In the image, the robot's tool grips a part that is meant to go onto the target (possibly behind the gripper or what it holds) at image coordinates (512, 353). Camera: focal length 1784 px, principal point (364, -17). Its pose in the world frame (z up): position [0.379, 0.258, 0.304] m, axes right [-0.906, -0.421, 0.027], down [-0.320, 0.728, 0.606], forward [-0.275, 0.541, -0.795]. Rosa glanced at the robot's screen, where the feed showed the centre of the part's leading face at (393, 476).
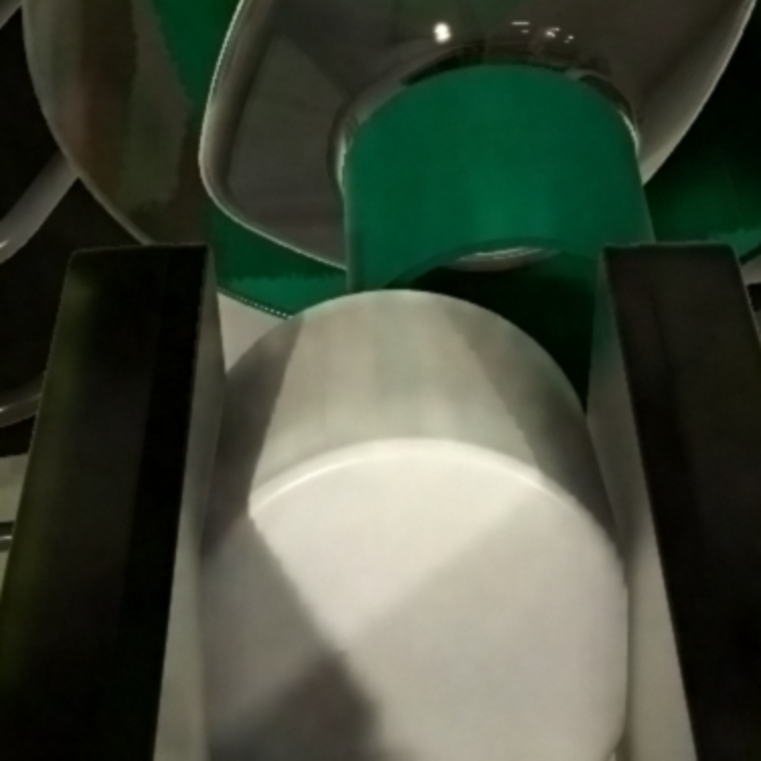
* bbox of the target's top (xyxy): [349, 238, 675, 456]
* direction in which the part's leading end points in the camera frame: [-0.03, -0.23, 0.97]
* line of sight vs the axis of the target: 49.4 degrees
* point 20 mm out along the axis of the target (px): (547, 645)
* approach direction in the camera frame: [-0.03, -0.61, 0.79]
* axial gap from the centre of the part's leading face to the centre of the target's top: 8.7 mm
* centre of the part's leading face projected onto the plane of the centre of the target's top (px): (387, 359)
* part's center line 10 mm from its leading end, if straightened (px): (400, 631)
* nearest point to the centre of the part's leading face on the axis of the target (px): (526, 470)
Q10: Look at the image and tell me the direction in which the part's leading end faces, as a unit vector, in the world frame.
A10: [-0.17, 0.37, -0.91]
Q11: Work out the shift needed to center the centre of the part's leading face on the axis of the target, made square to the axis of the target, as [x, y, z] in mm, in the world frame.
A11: [-6.9, -3.5, 0.0]
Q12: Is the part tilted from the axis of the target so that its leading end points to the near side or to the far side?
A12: far side
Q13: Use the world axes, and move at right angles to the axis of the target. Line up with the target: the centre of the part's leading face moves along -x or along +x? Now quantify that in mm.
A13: 6.9 mm -x
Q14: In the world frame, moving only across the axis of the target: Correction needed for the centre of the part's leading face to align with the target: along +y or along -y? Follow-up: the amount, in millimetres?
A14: 3.5 mm -y
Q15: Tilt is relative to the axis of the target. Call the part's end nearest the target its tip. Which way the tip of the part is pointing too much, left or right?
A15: It points too much to the left.
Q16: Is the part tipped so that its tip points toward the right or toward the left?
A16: Its tip points toward the left.
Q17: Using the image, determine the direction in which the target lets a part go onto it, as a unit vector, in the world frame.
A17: [0.00, 0.00, -1.00]
